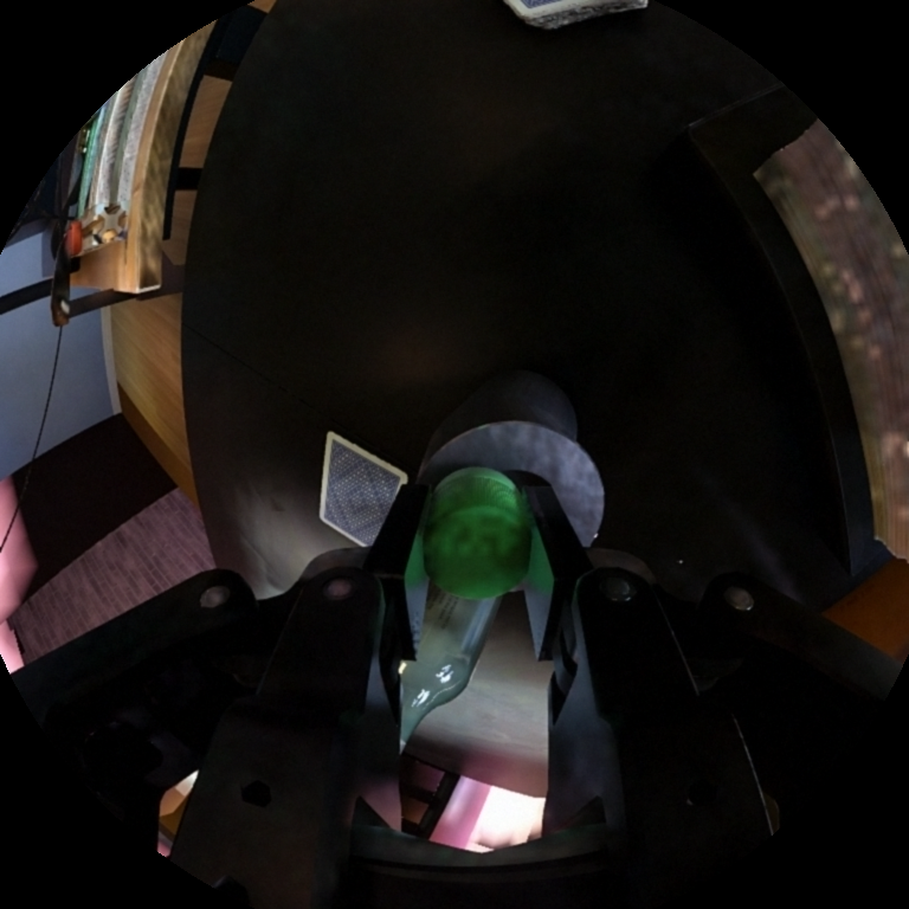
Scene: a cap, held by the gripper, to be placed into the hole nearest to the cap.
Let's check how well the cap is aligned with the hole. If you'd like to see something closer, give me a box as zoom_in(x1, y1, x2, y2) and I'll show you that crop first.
zoom_in(310, 330, 610, 630)
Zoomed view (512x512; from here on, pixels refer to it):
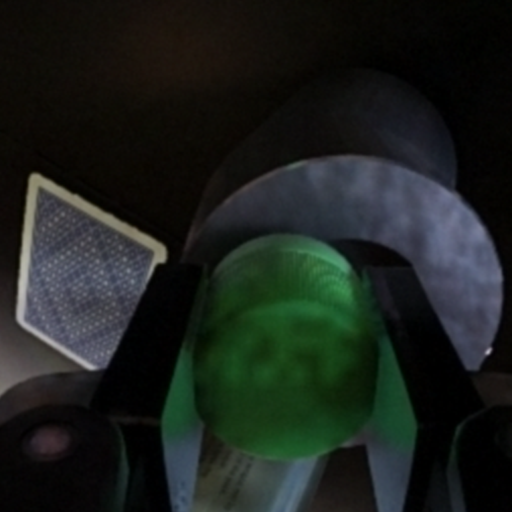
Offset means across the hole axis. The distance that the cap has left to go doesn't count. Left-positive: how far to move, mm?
-8.9 mm
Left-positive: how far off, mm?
8.9 mm
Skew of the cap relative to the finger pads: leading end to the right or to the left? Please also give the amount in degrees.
0 degrees
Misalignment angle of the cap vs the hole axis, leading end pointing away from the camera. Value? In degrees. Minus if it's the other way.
+2
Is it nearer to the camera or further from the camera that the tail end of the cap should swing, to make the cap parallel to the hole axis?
further
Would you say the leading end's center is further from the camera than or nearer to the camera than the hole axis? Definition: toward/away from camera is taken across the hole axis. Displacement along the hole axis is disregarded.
nearer
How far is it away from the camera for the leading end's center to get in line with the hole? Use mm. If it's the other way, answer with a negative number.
+6.4
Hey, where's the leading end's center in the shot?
(283, 307)
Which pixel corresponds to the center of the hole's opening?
(341, 324)
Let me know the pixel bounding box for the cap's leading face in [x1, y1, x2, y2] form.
[205, 233, 362, 372]
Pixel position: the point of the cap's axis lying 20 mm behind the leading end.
(285, 379)
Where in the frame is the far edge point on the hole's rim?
(349, 396)
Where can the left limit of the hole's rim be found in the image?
(250, 336)
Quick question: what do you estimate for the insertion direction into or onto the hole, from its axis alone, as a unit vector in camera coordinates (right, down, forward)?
[0.03, -0.34, 0.94]
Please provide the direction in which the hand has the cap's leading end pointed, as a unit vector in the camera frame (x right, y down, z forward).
[0.04, -0.31, 0.95]
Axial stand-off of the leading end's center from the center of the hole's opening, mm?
2.9 mm
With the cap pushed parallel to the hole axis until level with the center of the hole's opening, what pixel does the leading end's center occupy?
(283, 298)
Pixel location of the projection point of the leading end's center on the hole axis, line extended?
(343, 333)
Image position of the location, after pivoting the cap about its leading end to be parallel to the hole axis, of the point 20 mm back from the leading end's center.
(287, 382)
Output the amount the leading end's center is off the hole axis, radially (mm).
11.0 mm
